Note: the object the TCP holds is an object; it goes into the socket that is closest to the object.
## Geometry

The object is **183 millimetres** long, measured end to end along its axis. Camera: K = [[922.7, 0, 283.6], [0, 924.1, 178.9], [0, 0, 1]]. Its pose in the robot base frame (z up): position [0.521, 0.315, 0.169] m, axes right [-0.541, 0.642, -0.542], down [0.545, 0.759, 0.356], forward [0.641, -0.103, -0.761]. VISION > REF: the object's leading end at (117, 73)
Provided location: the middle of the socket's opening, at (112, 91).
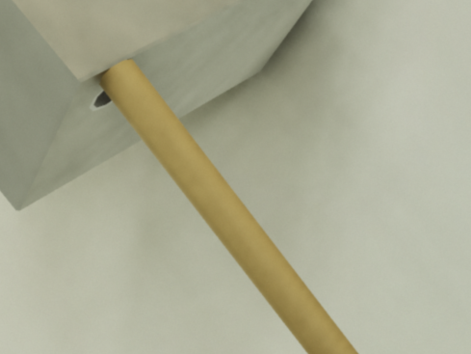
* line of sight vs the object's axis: 67.2 deg
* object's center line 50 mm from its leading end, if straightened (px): (323, 320)
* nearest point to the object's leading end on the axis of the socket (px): (114, 94)
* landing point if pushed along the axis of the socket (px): (115, 71)

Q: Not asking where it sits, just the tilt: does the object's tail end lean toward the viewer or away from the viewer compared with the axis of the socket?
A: toward

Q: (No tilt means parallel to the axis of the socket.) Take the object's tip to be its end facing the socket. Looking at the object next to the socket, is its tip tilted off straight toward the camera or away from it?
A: Its tip is tilted off away from the camera.

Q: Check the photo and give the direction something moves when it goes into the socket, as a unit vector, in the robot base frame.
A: [0.00, -1.00, 0.00]

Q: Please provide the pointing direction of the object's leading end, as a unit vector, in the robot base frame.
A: [0.04, -0.99, -0.09]

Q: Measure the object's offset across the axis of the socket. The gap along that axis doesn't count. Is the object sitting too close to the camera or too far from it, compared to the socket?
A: Too close

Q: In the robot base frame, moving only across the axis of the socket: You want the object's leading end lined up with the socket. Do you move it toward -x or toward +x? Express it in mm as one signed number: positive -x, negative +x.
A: -7.2

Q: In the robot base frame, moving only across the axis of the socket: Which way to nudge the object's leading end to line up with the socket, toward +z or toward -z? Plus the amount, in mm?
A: -z, 3.9 mm

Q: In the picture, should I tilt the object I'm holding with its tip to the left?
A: Yes

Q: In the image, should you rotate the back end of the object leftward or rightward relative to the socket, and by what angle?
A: Rightward, 2.1°

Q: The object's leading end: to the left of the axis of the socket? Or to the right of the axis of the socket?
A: right

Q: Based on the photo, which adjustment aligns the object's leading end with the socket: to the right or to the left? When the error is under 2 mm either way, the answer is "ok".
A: left
